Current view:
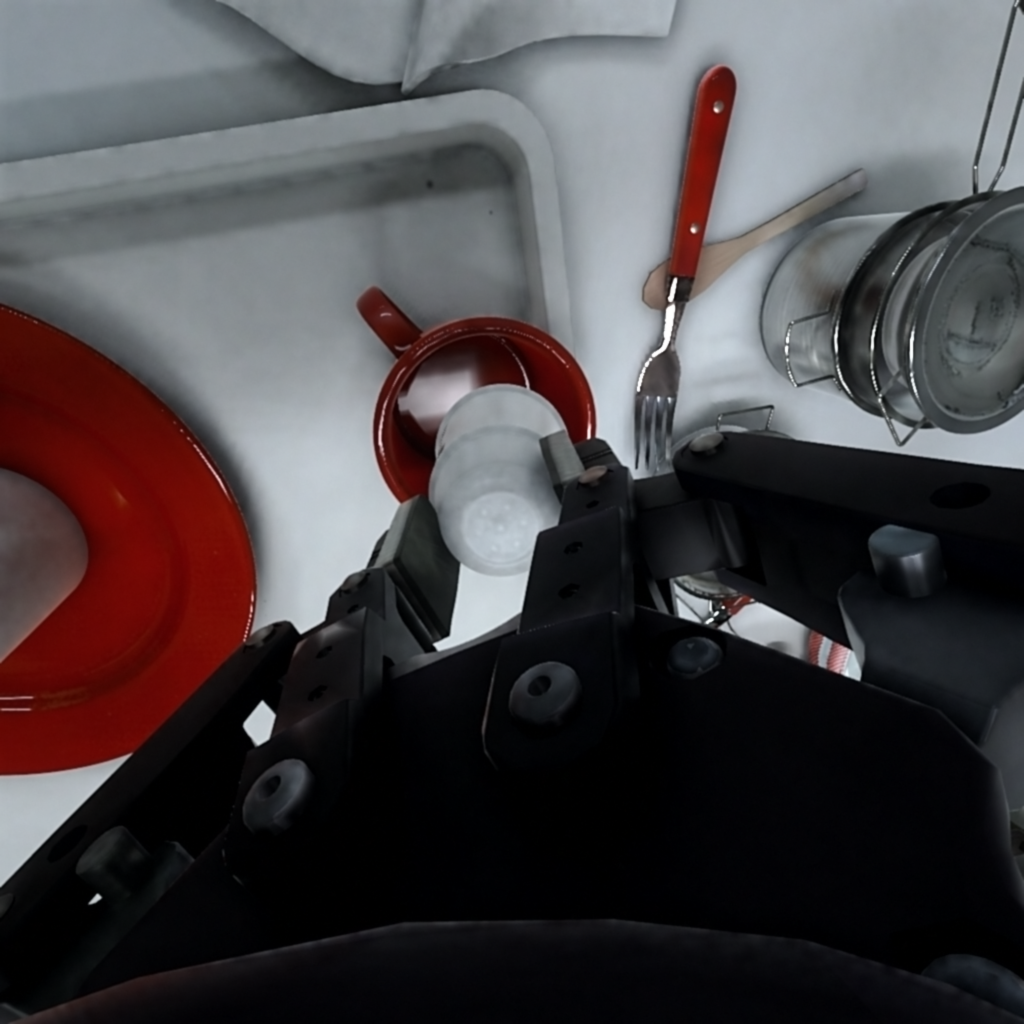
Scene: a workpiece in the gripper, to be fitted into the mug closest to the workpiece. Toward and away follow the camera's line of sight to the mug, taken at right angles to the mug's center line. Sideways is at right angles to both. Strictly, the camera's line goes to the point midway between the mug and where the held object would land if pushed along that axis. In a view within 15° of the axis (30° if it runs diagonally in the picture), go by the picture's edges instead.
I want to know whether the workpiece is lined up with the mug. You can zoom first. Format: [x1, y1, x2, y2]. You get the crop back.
[270, 180, 620, 530]
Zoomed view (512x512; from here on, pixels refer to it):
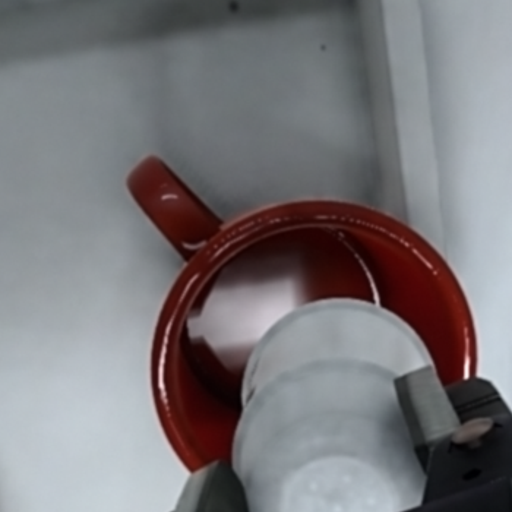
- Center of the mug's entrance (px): (322, 376)
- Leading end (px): (340, 396)
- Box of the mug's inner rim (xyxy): [172, 223, 463, 510]
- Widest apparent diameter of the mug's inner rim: 295 px
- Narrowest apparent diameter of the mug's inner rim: 281 px
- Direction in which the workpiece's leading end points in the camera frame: [-0.01, -0.35, 0.94]
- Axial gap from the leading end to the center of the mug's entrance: 36.8 mm
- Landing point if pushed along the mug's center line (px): (318, 357)
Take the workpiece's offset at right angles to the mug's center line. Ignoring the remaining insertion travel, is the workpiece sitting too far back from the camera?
No.
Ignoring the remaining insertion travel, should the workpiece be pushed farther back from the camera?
Yes.
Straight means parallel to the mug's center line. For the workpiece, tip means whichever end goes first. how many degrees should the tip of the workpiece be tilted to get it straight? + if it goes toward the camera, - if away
+7°
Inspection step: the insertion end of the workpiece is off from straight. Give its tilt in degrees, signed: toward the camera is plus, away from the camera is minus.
-7°
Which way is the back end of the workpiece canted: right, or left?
It's canted left.
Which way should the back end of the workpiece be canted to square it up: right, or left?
It should be canted right.
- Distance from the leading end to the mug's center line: 5.4 mm
